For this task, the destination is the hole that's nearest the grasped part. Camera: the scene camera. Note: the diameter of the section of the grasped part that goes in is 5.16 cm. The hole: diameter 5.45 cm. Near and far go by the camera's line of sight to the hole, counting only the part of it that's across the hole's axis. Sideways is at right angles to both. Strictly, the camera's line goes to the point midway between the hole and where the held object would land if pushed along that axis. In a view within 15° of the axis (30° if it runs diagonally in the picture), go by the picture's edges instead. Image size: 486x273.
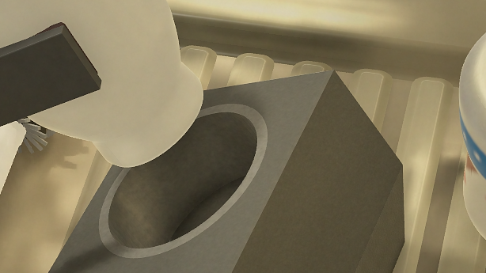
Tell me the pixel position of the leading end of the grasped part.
[155, 122]

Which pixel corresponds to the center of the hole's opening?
[181, 178]

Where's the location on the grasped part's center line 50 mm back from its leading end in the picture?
[49, 5]

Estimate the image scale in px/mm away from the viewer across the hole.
1.7

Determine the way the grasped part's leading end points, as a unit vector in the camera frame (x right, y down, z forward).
[0.55, 0.64, 0.54]

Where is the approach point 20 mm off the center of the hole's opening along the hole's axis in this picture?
[143, 134]

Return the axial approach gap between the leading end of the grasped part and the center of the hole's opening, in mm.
17.1 mm

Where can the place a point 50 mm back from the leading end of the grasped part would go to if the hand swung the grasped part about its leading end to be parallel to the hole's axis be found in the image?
[53, 2]

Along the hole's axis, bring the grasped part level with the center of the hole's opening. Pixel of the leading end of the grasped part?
[187, 159]

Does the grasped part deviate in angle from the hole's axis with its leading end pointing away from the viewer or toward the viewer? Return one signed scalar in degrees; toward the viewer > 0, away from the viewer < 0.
0

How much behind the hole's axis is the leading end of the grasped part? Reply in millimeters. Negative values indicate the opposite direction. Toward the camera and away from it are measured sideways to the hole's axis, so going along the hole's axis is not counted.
+6.1

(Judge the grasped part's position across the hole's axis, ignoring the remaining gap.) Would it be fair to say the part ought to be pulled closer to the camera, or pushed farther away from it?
pulled

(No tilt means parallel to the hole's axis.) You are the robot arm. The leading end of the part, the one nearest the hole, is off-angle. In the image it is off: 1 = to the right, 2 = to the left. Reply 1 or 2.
1

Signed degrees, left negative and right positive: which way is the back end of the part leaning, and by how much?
-2°
